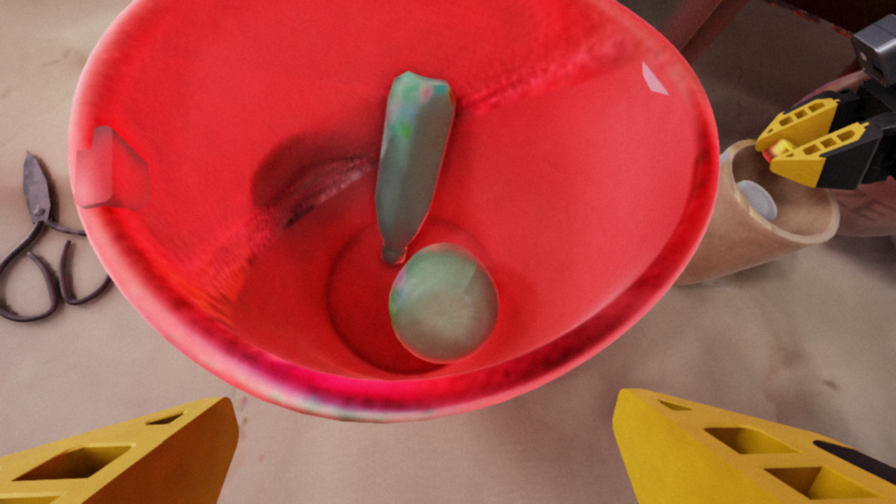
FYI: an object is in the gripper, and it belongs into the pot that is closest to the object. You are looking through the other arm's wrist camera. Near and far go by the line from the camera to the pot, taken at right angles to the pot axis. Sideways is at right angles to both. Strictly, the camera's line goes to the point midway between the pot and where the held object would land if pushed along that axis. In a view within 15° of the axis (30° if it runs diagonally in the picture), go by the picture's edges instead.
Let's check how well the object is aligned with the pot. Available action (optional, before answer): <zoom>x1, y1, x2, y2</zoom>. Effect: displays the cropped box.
<zoom>620, 40, 880, 300</zoom>
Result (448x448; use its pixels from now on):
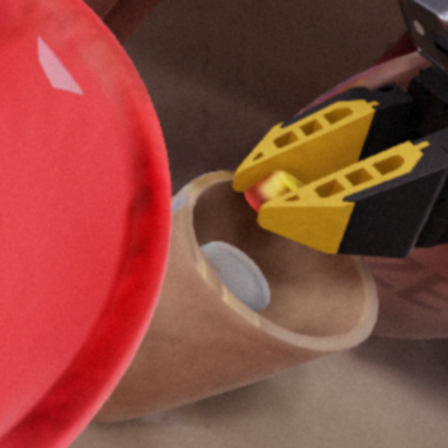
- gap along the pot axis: 6.0 mm
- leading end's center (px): (265, 207)
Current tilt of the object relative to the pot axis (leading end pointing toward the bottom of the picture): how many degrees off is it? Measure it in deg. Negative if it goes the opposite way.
2
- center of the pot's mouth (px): (279, 253)
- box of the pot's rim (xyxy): [193, 179, 366, 336]
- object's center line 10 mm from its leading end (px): (283, 195)
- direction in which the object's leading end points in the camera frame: [-0.33, 0.50, 0.80]
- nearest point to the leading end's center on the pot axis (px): (290, 247)
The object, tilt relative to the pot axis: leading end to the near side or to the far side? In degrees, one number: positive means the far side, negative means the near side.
-13
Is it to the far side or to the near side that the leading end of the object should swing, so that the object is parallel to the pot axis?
far side
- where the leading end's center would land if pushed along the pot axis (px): (255, 214)
